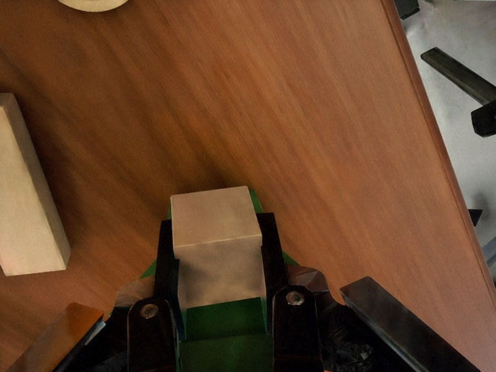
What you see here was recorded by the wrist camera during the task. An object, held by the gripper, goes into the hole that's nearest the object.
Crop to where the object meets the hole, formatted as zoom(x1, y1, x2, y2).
zoom(100, 132, 340, 372)
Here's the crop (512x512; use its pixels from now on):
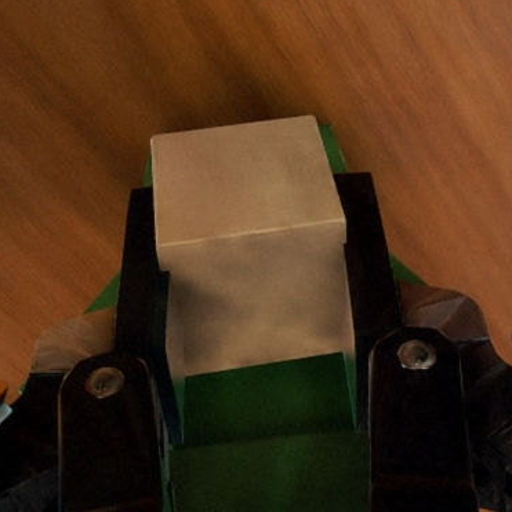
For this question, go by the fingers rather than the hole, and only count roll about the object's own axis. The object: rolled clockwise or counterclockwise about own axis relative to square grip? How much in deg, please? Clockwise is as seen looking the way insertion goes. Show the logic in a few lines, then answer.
Across its leading end, its midline runs from [174, 314] to [334, 291]
Square in the fingers, that would run from [174, 309] to [334, 295]
So it's rolled about 5° counterclockwise
=> 5 deg counterclockwise
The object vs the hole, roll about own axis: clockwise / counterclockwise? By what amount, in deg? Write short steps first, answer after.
Across its leading end, its midline runs from [174, 314] to [334, 291]
Matched to the hole, that would run from [174, 310] to [334, 294]
So it's rolled about 4° counterclockwise
=> 4 deg counterclockwise
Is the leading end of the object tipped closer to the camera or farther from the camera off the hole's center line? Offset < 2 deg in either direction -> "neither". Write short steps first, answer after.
If it were straight, the object would be seen about 44° from end-on
It's seen about 45° from end-on
Its back end leans 45 - 44 = 1° farther from the camera, so its leading end points closer to the camera
=> neither
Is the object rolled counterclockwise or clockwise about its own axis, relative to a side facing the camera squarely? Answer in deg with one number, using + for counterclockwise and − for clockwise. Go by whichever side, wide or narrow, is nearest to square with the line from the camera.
+2
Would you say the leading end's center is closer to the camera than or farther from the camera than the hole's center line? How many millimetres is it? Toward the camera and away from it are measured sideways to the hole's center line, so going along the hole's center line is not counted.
3.8 mm farther
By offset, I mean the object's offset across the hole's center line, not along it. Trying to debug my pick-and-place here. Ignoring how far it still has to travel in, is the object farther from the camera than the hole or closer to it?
Farther
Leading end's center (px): [254, 302]
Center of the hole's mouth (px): [256, 359]
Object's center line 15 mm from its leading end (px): [248, 237]
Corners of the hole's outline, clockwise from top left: [167, 300], [336, 282], [360, 428], [162, 450]
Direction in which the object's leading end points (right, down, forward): [0.04, 0.83, 0.56]
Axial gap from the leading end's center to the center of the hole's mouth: 10.4 mm
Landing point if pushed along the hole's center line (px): [259, 343]
